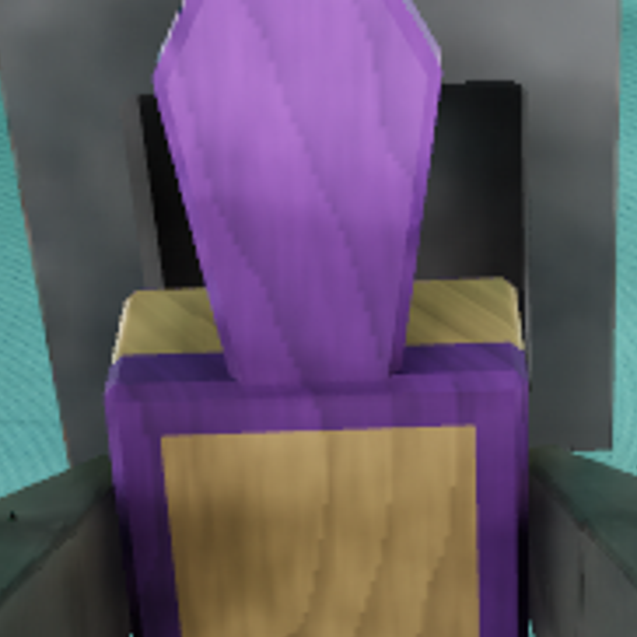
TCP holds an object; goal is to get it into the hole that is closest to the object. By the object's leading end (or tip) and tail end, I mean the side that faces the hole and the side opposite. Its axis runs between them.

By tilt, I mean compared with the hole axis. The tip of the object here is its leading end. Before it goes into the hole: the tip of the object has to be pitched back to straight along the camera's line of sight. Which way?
Toward the lens
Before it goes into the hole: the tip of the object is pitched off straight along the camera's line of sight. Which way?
Away from the lens
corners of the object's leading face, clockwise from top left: x=125, y=284, x=515, y=270, x=517, y=581, x=159, y=594
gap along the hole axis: 18.1 mm
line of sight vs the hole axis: 35 deg
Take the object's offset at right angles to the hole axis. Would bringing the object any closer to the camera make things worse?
No
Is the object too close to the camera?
No.
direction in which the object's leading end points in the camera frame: [-0.02, -0.44, 0.90]
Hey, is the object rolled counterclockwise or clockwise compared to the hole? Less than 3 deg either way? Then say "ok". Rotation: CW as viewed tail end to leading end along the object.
ok
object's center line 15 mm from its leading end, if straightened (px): x=324, y=566
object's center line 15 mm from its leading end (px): x=325, y=550
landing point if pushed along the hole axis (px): x=335, y=309
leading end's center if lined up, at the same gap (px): x=329, y=382
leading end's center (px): x=329, y=439
